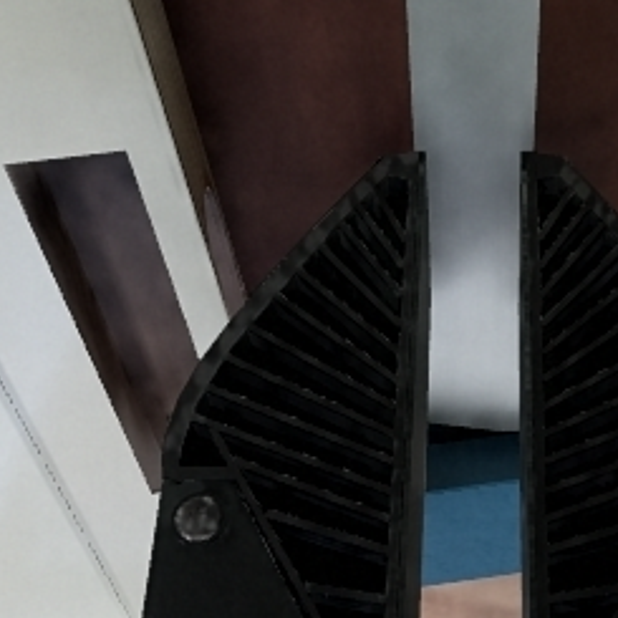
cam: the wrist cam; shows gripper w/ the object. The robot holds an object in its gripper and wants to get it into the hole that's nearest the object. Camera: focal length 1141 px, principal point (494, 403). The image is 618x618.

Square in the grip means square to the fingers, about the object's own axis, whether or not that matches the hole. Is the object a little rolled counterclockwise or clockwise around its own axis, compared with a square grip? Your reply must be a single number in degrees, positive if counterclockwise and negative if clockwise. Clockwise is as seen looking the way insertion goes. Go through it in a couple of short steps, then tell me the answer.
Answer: Across its leading end, its midline runs from (428, 422) to (521, 429)
Square in the fingers, that would run from (428, 425) to (521, 426)
So it's rolled about 6° clockwise
Answer: -6
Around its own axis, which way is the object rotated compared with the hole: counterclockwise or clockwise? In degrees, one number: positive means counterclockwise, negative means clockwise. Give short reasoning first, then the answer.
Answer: Across its leading end, its midline runs from (428, 422) to (521, 429)
Matched to the hole, that would run from (428, 430) to (521, 421)
So it's rolled about 13° clockwise
Answer: -13
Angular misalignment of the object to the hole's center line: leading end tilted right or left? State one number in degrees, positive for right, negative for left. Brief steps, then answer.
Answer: Leading end at (475, 425)
50 mm back along its center line: (474, 150)
If it were straight, that would be at (443, 149)
The difference has a component of 30.0 px right
At about 8.51 px/mm, that's 30.0 / 8.51 = 3.5 mm
Its back end leans asin(3.5 / 50) = 4° that way, so its leading end points left
Answer: -4
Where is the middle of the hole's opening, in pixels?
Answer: (475, 432)
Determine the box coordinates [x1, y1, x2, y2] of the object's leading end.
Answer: [428, 419, 521, 432]
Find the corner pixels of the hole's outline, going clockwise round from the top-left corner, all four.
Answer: (424, 432), (524, 419), (527, 431), (426, 445)
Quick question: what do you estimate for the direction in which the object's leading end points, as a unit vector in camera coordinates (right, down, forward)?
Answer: [-0.01, 0.66, 0.75]
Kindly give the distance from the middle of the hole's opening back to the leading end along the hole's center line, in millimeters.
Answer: 2.0 mm
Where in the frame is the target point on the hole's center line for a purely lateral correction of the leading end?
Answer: (474, 423)
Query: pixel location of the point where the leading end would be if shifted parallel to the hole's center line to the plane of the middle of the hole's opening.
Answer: (476, 434)
